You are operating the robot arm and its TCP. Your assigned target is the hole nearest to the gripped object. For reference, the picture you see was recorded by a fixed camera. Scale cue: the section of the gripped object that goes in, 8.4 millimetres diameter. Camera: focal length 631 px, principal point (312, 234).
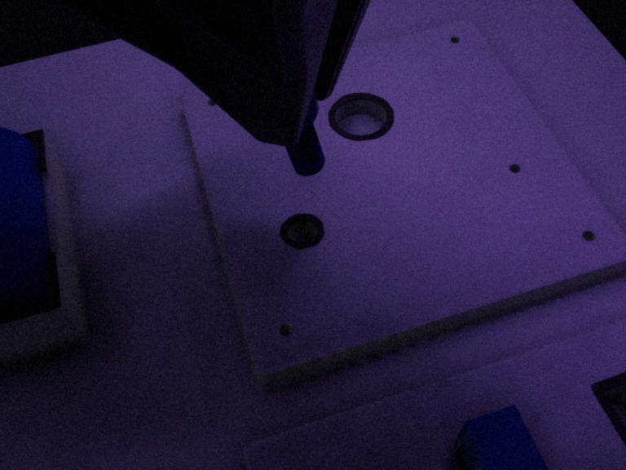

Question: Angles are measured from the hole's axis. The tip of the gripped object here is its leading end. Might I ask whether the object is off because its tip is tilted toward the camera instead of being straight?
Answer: No
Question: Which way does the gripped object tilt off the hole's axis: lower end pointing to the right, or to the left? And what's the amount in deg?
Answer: 9 deg right
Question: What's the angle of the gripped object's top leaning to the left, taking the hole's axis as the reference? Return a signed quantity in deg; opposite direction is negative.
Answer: 9
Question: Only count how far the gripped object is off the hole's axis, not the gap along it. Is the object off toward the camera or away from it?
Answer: away
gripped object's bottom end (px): (309, 163)
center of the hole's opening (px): (302, 230)
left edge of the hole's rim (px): (287, 232)
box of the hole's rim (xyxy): [287, 218, 317, 243]
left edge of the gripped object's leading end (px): (293, 166)
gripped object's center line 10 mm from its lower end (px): (301, 140)
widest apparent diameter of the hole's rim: 30 px
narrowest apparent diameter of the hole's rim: 25 px
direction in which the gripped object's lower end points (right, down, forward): [0.20, 0.47, 0.86]
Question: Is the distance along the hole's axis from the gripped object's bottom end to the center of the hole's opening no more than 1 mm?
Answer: no
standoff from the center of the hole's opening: 2.87 cm
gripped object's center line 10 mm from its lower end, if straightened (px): (307, 137)
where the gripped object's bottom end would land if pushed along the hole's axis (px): (314, 226)
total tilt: 10 deg
